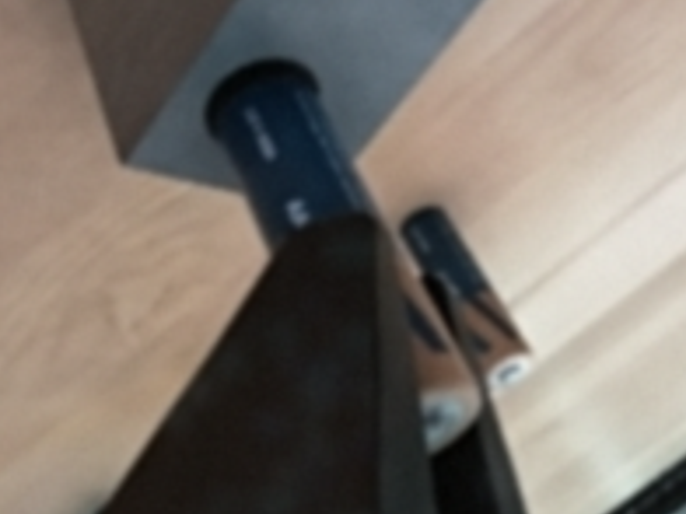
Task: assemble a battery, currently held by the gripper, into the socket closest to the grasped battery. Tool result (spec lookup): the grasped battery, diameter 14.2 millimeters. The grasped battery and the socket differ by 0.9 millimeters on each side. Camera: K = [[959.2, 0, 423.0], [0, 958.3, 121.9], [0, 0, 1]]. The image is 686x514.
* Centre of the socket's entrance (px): [263, 106]
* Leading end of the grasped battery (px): [268, 117]
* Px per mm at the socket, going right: 7.6
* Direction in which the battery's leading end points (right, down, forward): [-0.41, -0.64, 0.64]
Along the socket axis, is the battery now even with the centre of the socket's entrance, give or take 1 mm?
Yes
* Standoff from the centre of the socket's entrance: 0.6 mm
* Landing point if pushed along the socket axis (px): [267, 114]
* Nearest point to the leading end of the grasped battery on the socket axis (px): [264, 108]
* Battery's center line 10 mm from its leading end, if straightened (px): [293, 167]
